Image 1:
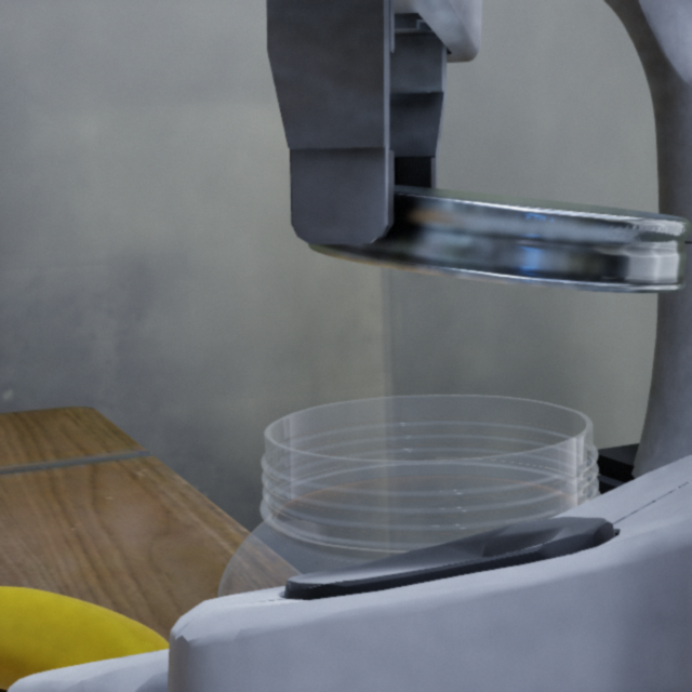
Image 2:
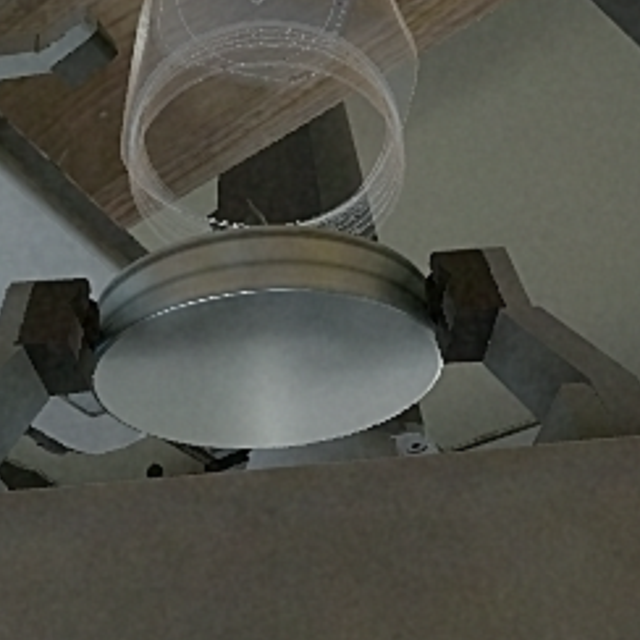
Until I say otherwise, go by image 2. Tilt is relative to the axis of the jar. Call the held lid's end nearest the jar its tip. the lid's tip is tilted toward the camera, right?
yes
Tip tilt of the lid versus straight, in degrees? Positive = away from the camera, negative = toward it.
-8.0°
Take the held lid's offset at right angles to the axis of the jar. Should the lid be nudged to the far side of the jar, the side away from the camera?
No
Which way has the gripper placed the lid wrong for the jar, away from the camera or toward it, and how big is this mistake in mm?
Away from the camera, 16.4 mm.
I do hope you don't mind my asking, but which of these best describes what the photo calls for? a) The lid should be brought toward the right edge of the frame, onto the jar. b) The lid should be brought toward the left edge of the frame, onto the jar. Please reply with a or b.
a
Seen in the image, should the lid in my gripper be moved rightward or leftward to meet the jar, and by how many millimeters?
Rightward, 3.2 mm
